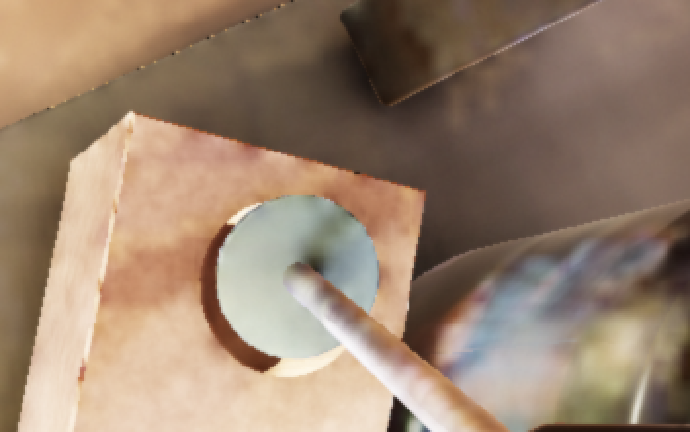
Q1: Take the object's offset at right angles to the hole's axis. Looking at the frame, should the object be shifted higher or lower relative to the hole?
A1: Lower

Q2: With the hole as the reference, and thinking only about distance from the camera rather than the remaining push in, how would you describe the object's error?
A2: Closer to the camera than the target

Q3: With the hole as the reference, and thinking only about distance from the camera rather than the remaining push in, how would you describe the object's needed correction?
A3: Further from the camera

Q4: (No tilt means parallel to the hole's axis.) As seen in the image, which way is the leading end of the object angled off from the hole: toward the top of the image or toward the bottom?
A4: top

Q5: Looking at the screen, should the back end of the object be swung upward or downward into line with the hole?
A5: upward

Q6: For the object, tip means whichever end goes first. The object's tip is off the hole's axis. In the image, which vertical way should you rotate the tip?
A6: Down

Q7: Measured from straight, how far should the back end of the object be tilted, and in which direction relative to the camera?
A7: 14°, away from the camera

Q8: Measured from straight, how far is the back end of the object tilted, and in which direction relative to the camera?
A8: 14°, toward the camera

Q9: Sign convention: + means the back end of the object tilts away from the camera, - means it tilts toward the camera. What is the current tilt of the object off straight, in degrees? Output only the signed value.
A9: -14
